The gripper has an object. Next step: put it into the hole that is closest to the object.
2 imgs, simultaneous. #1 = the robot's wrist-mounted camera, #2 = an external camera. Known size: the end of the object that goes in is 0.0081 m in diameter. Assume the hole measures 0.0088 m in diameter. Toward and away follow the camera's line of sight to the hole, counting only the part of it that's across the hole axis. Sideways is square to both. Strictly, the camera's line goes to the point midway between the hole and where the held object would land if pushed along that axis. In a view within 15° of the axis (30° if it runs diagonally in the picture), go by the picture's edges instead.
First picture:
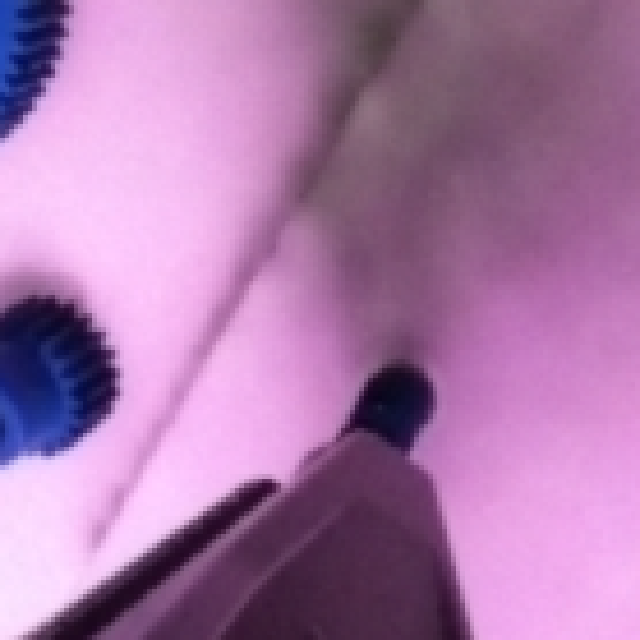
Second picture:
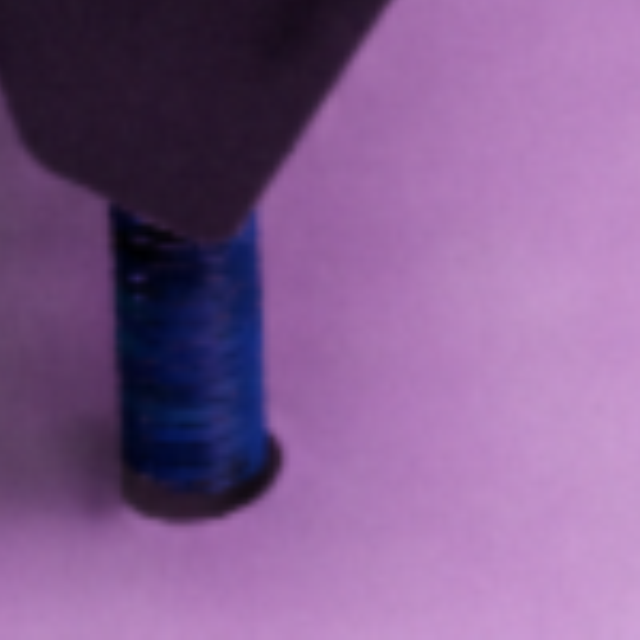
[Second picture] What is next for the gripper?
Swing the object's tail end 9° left and 3° to the near side, pivoting on its leading end. Then push it straight in.
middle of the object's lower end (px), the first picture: [397, 396]
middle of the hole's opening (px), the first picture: [400, 395]
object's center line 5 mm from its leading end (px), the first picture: [387, 418]
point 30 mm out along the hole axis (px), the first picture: [287, 517]
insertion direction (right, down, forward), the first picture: [0.43, -0.41, 0.80]
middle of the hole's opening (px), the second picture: [200, 468]
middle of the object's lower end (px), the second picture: [194, 454]
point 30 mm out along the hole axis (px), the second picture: [98, 32]
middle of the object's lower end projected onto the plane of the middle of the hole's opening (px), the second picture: [197, 467]
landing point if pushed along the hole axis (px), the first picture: [400, 393]
